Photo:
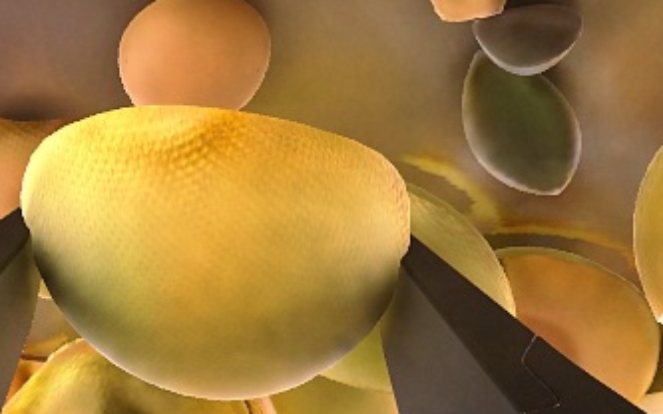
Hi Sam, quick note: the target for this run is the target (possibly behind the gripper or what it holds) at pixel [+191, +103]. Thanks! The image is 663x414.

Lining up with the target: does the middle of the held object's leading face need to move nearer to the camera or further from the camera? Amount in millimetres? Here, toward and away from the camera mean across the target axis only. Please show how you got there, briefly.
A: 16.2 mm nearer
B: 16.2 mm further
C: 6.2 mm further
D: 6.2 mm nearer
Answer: Leading end at (211, 208), target at (191, 103)
Gap along the axis ≈ 29.8 mm
Pushed straight on, it lands at (214, 81)
Its miss has a component of 22.4 px nearer to the camera
Scale that way ≈ 3.6 px/mm
Offset = 22.4 / 3.6 = 6.2 mm
So: C
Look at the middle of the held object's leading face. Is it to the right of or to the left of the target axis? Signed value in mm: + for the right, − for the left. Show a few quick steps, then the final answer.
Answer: Leading end at (211, 208), target at (191, 103)
Gap along the axis ≈ 29.8 mm
Pushed straight on, it lands at (214, 81)
Its miss has a component of 22.0 px to the right
Scale that way ≈ 5.19 px/mm
Offset = 22.0 / 5.19 = 4.2 mm
So: 4.2
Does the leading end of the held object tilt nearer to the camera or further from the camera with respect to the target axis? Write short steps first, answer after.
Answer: If it were straight, the held object would be seen about 54° from end-on
It's seen about 58° from end-on
Its rear end leans 58 - 54 = 4° further from the camera, so its leading end points nearer to the camera
So: nearer
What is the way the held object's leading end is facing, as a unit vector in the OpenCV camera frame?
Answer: [0.07, -0.83, 0.55]
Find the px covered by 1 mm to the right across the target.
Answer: 5.1
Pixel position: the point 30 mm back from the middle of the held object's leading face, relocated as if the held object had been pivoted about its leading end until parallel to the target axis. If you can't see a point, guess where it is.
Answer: (207, 371)
